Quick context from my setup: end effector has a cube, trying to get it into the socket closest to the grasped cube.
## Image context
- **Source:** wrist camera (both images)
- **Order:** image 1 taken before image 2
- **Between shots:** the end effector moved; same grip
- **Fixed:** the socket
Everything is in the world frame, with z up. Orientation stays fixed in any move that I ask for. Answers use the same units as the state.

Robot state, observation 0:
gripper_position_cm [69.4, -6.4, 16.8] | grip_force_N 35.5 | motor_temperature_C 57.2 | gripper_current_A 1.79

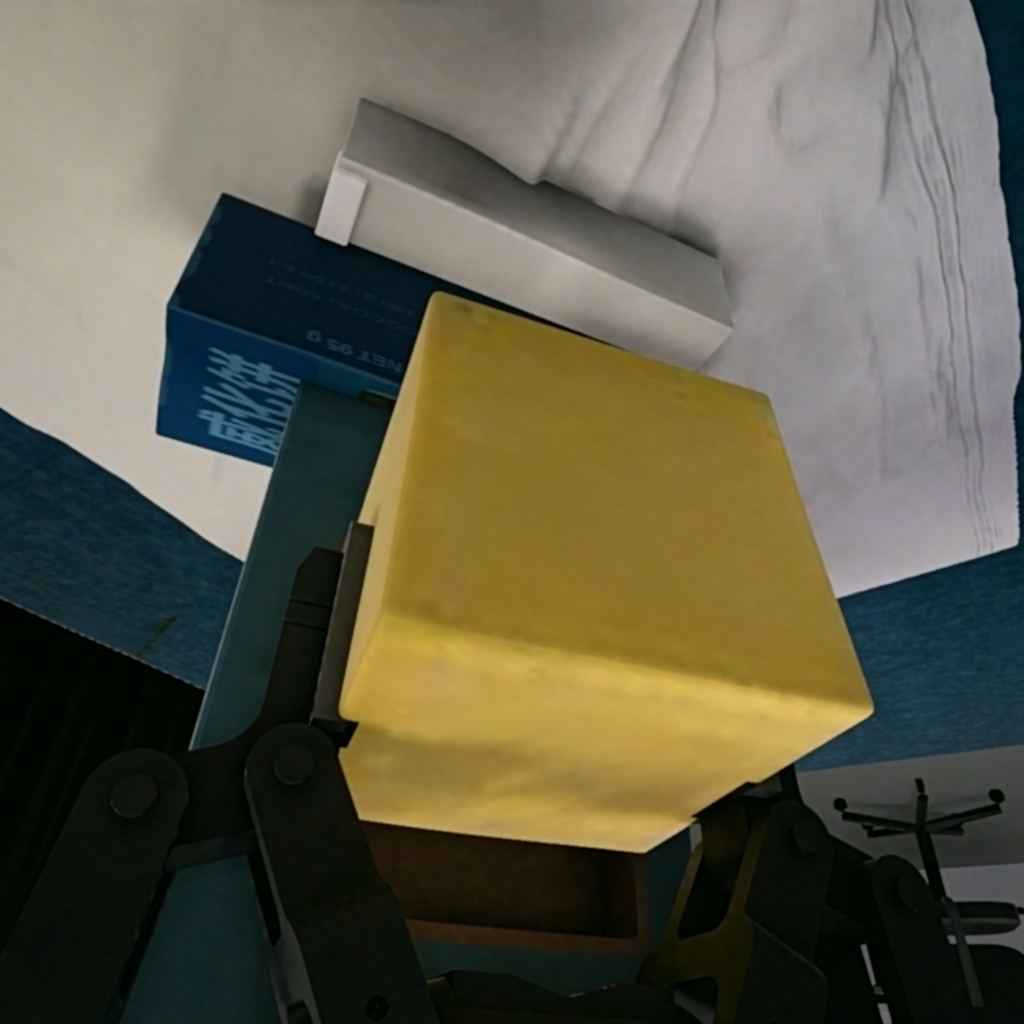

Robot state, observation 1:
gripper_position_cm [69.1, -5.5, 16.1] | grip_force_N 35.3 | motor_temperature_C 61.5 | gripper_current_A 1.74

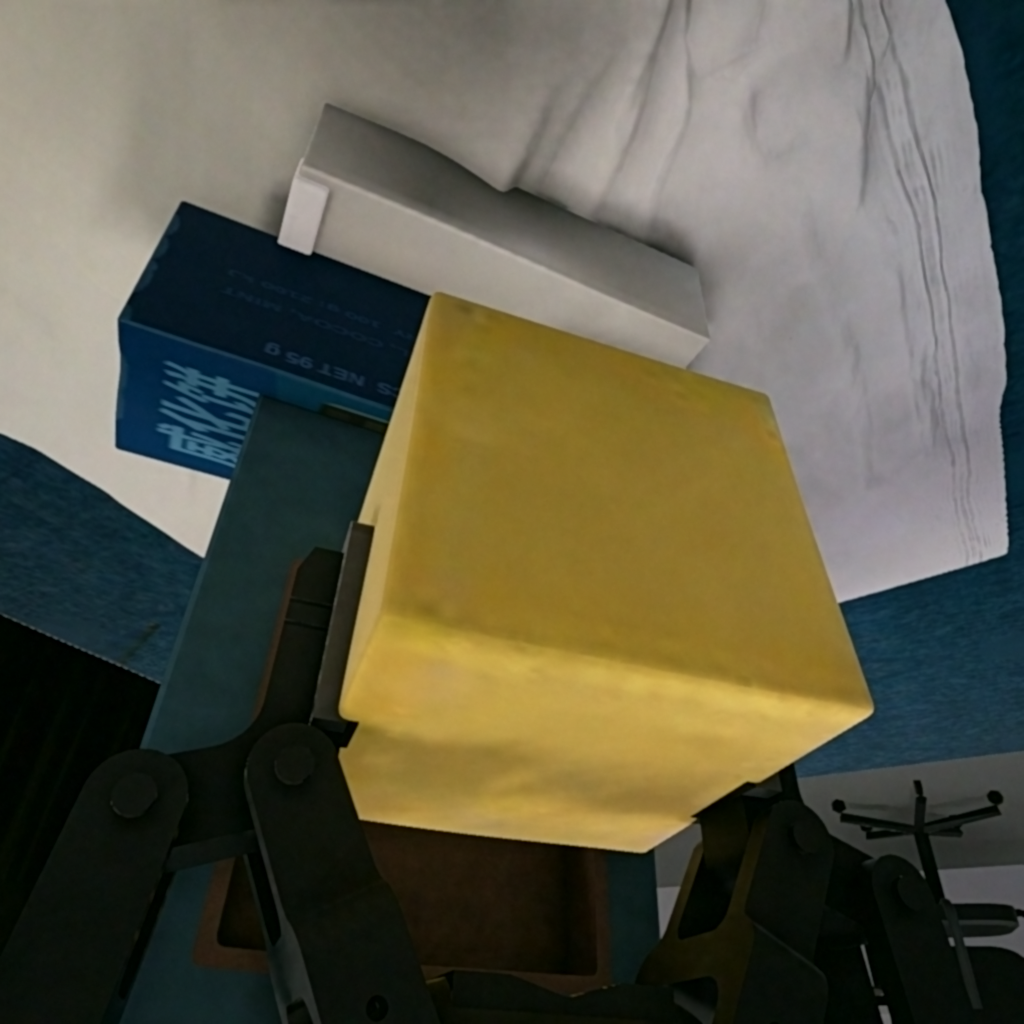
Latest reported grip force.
35.3 N
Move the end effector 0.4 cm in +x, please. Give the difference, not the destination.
[0.4, 0.0, 0.0]
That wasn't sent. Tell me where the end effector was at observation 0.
[69.4, -6.4, 16.8]
